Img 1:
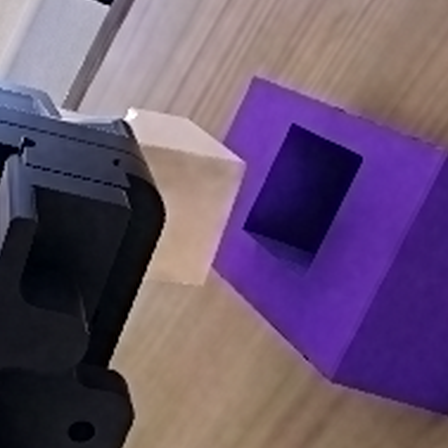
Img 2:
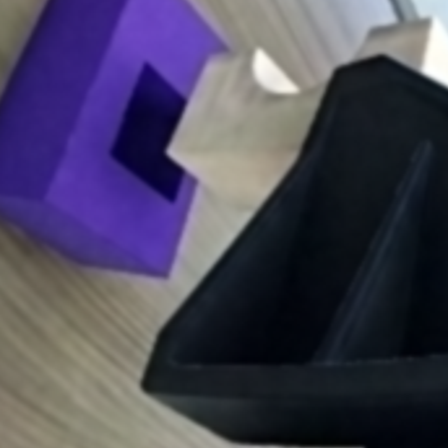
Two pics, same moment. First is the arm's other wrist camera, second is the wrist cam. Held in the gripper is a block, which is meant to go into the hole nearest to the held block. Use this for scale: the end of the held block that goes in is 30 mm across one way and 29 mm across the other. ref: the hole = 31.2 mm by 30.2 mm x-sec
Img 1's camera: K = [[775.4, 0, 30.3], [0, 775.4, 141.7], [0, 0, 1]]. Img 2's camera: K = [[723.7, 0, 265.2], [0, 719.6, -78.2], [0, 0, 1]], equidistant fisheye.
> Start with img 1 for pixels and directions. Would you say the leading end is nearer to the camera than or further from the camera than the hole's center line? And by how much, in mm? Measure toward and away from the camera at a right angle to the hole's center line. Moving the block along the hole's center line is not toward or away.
Nearer, 3.7 mm

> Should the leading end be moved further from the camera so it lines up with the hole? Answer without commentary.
Yes

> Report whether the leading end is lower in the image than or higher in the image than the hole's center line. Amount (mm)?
Lower, 8.5 mm

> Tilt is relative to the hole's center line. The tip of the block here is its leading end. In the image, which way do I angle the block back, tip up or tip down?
Tip down

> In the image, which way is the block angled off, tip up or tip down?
Tip up

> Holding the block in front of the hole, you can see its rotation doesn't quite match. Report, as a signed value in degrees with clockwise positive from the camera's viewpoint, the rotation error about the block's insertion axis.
+3.8 degrees

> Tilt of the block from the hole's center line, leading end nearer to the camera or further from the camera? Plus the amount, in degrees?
Further, 2.5°

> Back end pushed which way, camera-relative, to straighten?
Away from the camera.
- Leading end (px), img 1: (198, 199)
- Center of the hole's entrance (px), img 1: (297, 196)
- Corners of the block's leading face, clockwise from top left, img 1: (191, 119), (253, 164), (206, 287), (153, 228)
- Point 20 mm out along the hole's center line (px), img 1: (229, 171)
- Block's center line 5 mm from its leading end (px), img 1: (179, 195)
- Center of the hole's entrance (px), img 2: (159, 133)
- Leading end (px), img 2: (222, 135)
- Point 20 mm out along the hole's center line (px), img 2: (218, 133)
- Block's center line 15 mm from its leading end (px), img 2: (269, 133)
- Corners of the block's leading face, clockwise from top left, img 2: (208, 54), (272, 118), (236, 212), (163, 153)
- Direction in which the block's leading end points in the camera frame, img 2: [-0.78, 0.21, 0.59]
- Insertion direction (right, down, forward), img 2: [-0.86, 0.17, 0.48]
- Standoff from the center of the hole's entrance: 27.3 mm
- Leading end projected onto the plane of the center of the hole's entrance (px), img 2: (138, 135)
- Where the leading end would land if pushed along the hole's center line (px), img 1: (294, 232)
